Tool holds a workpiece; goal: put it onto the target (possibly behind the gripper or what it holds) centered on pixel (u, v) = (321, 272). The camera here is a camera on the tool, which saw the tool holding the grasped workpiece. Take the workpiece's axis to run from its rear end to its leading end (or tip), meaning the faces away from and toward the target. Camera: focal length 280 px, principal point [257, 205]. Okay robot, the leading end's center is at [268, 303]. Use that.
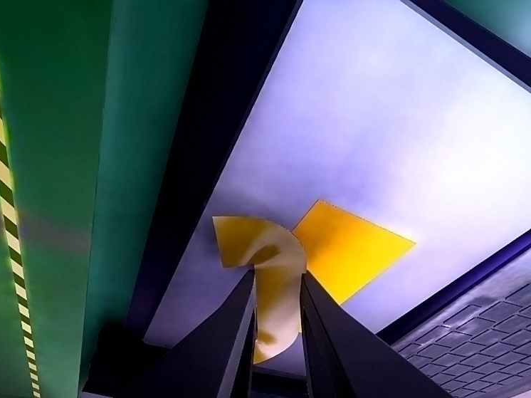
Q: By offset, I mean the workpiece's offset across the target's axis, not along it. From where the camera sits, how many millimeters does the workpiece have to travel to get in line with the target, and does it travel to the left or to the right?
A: 24.7 mm, to the right
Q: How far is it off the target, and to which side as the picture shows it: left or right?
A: 24.7 mm to the left
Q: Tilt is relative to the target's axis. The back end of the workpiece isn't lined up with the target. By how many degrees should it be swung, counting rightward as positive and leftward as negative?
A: -6°
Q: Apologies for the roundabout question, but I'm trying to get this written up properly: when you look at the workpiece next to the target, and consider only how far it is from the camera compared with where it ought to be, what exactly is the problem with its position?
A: It's too far from the camera
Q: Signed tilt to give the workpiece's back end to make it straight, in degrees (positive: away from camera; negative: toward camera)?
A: -2°
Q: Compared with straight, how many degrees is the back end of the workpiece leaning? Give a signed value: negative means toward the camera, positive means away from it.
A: +2°
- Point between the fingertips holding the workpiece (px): [278, 281]
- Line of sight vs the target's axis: 53°
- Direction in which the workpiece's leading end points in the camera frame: [-0.12, -0.63, 0.77]
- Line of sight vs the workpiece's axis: 59°
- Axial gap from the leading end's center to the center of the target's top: 11.9 mm
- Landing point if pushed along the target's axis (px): [267, 280]
